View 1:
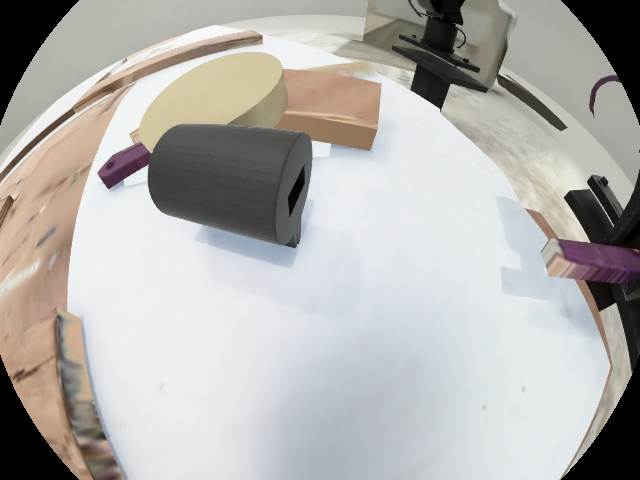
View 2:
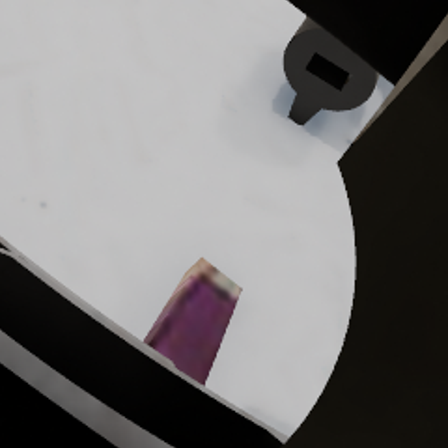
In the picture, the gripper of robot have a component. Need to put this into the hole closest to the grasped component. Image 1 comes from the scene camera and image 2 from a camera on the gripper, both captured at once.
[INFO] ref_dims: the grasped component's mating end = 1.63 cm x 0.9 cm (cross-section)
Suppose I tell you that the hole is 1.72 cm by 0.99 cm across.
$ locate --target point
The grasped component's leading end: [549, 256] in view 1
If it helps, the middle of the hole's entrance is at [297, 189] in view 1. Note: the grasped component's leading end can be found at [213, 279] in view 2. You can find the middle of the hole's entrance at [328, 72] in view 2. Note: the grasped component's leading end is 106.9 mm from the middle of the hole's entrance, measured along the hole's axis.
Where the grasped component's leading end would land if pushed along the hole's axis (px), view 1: [296, 184]
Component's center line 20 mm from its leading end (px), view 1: [576, 259]

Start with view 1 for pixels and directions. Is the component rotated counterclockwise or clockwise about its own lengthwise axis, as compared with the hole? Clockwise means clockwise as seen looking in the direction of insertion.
Clockwise

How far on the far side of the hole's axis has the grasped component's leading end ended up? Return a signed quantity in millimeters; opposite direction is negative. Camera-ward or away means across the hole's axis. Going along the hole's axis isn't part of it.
-3

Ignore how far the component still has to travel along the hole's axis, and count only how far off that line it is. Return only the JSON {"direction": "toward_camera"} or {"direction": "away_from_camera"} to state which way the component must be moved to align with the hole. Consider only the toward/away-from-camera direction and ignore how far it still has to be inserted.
{"direction": "away_from_camera"}
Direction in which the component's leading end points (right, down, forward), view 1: [-0.96, -0.10, 0.26]
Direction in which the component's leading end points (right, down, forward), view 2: [0.32, -0.46, 0.83]

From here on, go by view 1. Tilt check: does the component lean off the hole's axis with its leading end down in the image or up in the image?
Down

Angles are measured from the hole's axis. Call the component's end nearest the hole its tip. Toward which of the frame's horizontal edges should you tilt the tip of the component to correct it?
Toward the top edge
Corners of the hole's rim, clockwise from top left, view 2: [315, 52], [352, 75], [341, 91], [304, 69]

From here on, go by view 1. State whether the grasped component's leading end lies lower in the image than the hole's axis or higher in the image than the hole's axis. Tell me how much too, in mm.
Higher, 2 mm

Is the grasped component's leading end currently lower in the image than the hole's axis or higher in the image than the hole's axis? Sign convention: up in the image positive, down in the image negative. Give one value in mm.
2
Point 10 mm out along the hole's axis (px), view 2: [321, 86]
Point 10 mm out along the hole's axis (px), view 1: [325, 196]

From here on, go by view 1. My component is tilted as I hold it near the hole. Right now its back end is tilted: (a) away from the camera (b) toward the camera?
b

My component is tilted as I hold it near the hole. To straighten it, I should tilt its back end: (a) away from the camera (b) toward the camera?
a
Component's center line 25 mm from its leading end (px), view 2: [179, 348]
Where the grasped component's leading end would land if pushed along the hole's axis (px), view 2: [330, 66]

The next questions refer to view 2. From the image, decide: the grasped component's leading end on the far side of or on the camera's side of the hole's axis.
Camera's side

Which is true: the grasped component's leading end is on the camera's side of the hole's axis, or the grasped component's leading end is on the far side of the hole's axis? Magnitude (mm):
Camera's side, 3 mm
